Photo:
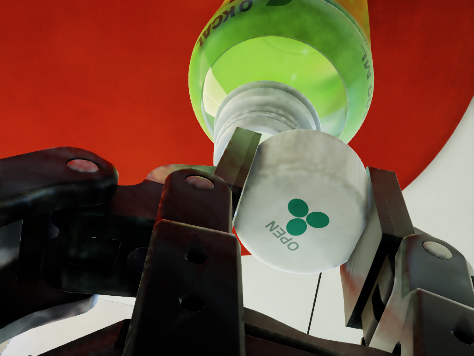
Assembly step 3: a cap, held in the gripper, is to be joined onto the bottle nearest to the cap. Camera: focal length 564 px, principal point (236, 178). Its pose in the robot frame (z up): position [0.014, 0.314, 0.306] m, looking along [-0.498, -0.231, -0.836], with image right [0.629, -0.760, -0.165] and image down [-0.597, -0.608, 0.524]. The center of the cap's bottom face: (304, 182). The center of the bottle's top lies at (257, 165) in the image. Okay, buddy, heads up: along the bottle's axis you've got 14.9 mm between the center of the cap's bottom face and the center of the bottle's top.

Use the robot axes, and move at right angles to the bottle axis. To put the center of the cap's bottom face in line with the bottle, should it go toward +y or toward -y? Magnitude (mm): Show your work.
Move to the right ≈ -12.5 mm, along [0.54, -0.84, 0.00]
Move further from the camera ≈ 7.1 mm, along [-0.84, -0.54, 0.00]
y: -12.5 × -0.84 + 7.1 × -0.54 = 6.7 mm
=> +y, 6.7 mm
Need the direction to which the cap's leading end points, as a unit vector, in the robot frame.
[0.00, 0.00, -1.00]
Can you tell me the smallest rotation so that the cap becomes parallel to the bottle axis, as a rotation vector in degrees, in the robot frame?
[0, 0, 0]
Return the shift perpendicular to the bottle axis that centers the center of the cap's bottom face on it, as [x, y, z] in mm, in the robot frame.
[-12.7, 6.7, 0.0]
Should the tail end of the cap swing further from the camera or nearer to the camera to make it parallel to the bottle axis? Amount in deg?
0°
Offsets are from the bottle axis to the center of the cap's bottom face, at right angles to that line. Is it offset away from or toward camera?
Toward
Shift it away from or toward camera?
Away
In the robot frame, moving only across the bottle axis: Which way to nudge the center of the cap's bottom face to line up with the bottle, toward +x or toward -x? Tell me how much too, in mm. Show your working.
Move to the right ≈ -12.5 mm, along [0.54, -0.84, 0.00]
Move further from the camera ≈ 7.1 mm, along [-0.84, -0.54, 0.00]
x: -12.5 × 0.54 + 7.1 × -0.84 = -12.7 mm
=> -x, 12.7 mm
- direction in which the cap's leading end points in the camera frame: [0.17, -0.53, 0.83]
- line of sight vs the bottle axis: 32°
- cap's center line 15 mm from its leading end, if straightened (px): (299, 218)
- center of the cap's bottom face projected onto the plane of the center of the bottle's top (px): (308, 152)
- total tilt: 0°
